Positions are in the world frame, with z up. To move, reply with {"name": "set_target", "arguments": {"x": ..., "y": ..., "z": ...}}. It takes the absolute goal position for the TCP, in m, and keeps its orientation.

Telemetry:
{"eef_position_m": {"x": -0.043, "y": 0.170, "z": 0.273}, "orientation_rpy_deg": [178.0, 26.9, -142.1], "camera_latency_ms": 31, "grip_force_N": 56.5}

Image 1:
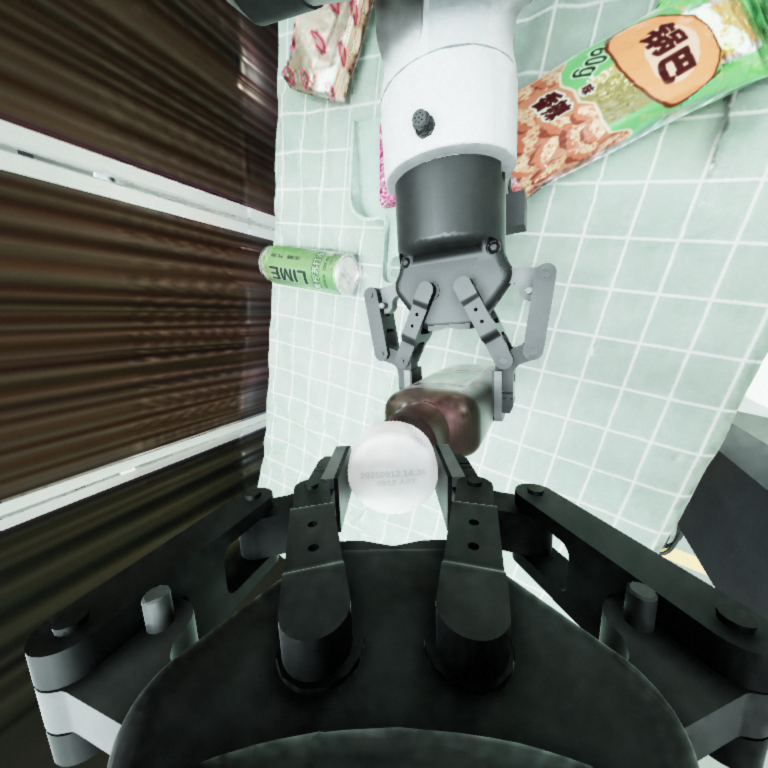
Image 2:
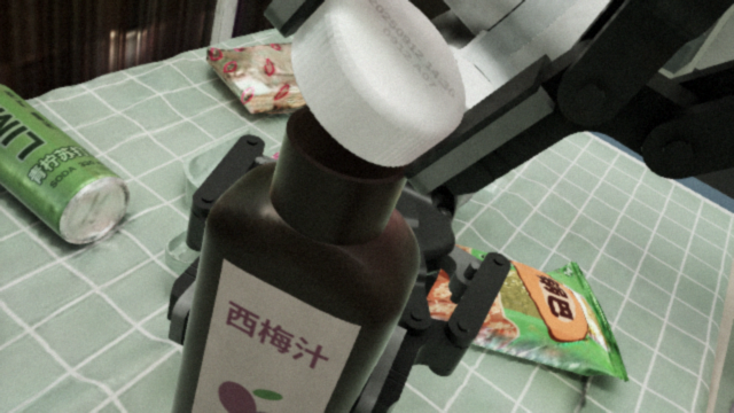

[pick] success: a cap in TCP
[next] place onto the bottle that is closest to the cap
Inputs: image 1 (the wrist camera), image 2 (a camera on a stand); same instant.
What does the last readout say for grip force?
56.5 N
